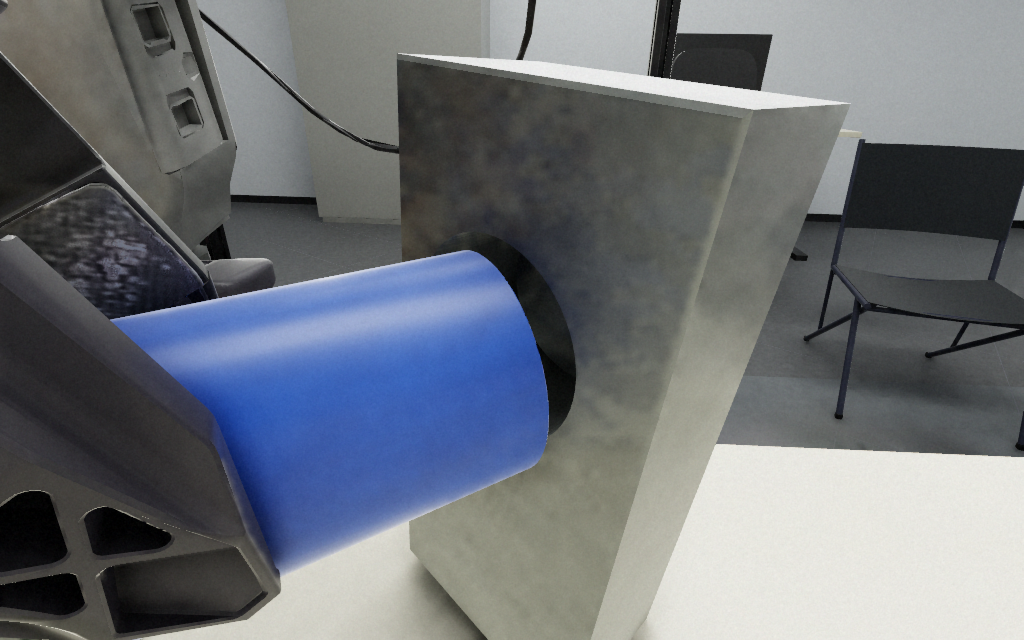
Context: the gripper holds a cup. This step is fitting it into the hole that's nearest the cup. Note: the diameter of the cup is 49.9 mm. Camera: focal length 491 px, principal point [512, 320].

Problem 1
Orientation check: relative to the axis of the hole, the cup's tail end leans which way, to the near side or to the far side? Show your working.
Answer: If it were straight, the cup would be seen about 54° from end-on
It's seen about 68° from end-on
Its tail end leans 68 - 54 = 14° to the far side, so its leading end points to the near side
Final answer: far side
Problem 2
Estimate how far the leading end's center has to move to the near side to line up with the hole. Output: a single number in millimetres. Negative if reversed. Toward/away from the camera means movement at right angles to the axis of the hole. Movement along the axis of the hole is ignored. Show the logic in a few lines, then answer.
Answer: Leading end at [487, 360], hole at [489, 340]
Gap along the axis ≈ 6.8 mm
Pushed straight in, it lands at [508, 350]
Its miss has a component of 14.3 px to the near side
Scale that way ≈ 2.56 px/mm
Offset = 14.3 / 2.56 = 5.6 mm
Final answer: -5.6
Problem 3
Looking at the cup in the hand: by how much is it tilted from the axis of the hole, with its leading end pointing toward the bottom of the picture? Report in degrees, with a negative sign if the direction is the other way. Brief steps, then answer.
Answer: Leading end at [487, 360]
50 mm back along its center line: [241, 437]
If it were straight, that would be at [256, 471]
The difference has a component of 38.1 px toward the top of the picture
At about 5.89 px/mm, that's 38.1 / 5.89 = 6.5 mm
Its tail end leans asin(6.5 / 50) = 7° that way, so its leading end points toward the bottom of the picture
Final answer: 7
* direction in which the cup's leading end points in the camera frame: [0.87, -0.24, 0.44]
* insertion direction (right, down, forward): [0.70, -0.30, 0.64]
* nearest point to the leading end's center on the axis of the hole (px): [467, 350]
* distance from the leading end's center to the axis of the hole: 6.8 mm
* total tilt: 15 degrees
